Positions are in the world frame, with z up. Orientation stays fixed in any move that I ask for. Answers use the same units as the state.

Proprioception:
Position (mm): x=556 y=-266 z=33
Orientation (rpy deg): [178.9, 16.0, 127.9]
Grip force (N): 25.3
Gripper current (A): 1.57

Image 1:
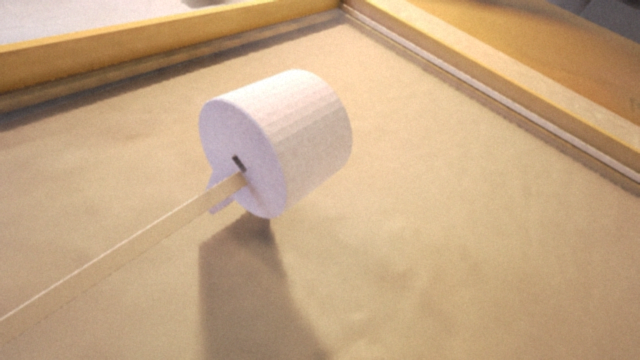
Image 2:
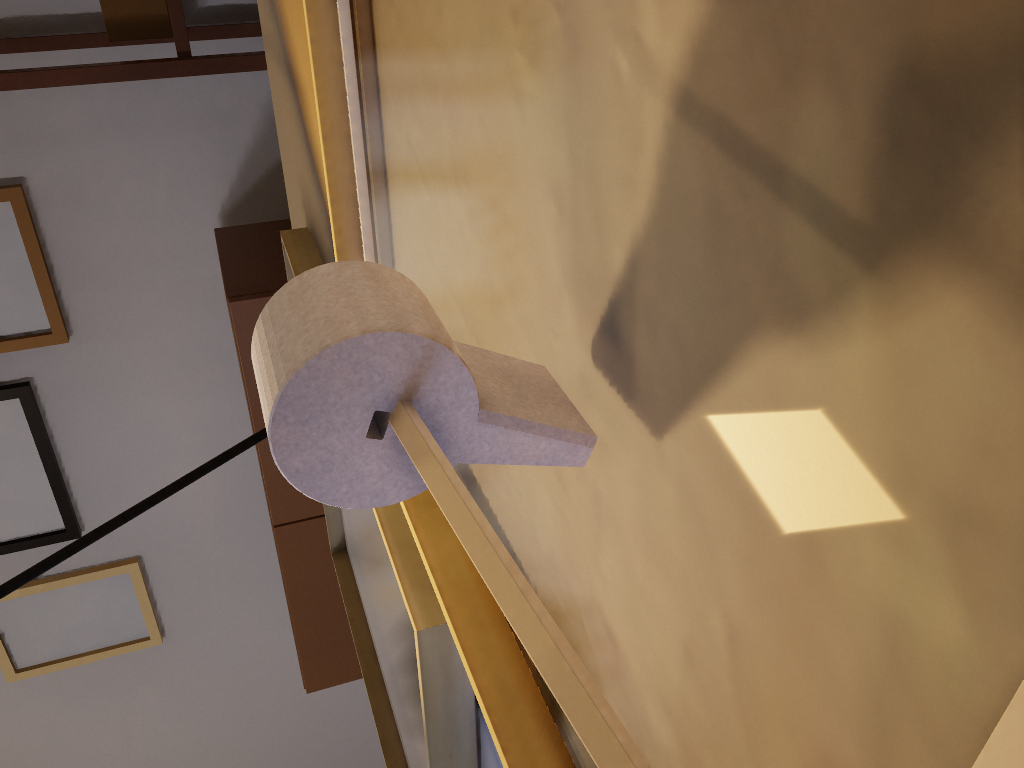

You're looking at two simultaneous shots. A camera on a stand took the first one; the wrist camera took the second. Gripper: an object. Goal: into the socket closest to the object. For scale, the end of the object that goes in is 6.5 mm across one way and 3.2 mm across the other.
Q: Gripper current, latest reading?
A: 1.57 A

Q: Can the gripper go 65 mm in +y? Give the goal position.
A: x=556 y=-201 z=33
